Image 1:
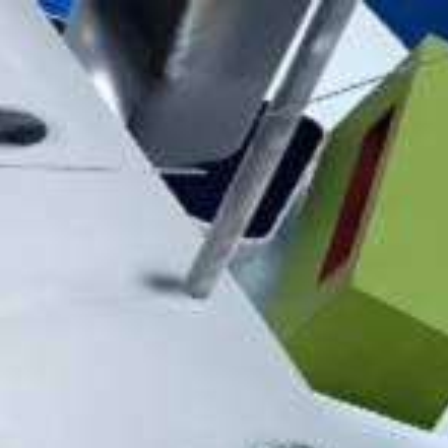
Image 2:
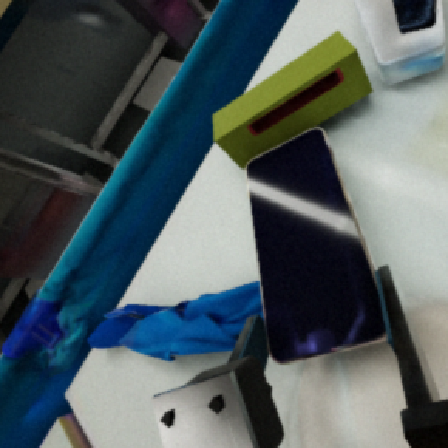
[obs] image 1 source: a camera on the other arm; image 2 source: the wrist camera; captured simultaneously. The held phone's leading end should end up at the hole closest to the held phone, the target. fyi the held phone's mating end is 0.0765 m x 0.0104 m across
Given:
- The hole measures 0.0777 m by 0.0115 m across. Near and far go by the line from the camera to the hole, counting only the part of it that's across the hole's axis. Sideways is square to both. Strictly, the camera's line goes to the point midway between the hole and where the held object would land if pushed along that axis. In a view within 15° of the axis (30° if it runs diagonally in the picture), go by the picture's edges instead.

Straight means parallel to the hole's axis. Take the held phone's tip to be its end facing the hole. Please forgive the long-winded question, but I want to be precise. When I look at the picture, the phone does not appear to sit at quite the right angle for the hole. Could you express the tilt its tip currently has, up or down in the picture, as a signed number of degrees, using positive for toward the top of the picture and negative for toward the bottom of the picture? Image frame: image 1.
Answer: +4°

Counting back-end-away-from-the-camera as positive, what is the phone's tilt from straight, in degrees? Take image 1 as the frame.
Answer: 10 degrees

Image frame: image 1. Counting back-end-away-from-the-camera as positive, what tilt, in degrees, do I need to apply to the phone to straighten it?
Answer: -10 degrees

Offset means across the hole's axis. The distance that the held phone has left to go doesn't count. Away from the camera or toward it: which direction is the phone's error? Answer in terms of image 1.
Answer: Away from the camera.

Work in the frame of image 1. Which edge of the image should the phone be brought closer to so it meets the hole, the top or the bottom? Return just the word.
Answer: top

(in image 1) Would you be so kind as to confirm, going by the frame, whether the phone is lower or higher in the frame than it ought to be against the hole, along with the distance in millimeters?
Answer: Lower, 9 mm
